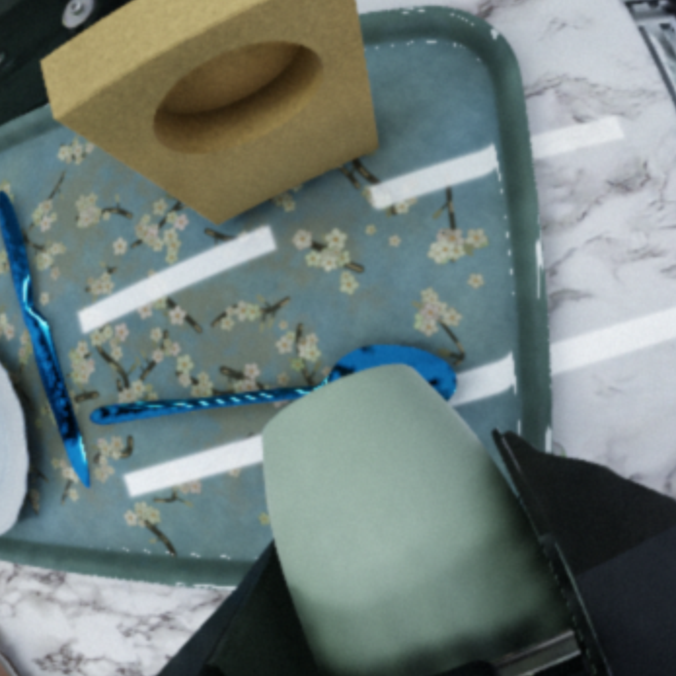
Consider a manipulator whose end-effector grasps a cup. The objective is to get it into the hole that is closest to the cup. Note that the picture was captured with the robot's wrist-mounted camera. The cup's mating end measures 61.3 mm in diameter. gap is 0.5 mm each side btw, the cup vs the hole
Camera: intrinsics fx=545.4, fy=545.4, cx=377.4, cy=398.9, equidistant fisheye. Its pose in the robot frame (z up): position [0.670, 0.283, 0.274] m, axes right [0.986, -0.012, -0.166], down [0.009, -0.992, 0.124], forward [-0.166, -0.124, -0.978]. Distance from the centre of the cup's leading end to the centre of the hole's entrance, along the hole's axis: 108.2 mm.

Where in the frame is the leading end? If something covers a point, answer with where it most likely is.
(338, 403)
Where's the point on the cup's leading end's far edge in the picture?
(347, 419)
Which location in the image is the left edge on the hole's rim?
(157, 140)
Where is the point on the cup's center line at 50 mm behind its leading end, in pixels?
(410, 559)
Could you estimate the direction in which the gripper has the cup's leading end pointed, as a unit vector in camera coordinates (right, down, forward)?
[-0.42, -0.88, 0.23]
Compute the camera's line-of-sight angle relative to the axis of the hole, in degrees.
58°
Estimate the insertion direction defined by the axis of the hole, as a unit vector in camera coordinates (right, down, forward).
[-0.41, -0.91, -0.05]
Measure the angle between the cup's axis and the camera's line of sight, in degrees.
76°
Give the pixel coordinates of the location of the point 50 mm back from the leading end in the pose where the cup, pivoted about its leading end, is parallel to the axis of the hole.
(406, 551)
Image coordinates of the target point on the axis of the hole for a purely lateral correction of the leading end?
(369, 389)
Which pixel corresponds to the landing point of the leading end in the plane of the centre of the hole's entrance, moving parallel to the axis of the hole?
(207, 104)
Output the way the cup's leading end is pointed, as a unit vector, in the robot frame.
[-0.46, 0.85, -0.26]
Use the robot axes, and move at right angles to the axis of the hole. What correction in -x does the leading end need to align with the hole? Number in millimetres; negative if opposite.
-7.6
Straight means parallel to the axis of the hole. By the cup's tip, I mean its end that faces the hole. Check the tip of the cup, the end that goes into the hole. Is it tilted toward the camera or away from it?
Away from it
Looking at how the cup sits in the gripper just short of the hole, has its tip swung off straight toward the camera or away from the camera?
Its tip has swung 16° away from the camera.
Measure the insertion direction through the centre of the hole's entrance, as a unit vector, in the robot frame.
[-0.41, 0.91, 0.00]
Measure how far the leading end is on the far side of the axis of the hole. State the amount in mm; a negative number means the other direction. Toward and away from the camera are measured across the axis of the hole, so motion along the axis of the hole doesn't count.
-7.5
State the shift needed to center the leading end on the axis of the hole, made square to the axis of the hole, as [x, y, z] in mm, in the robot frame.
[7.6, 3.3, -9.7]
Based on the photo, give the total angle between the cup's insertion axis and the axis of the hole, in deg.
16°
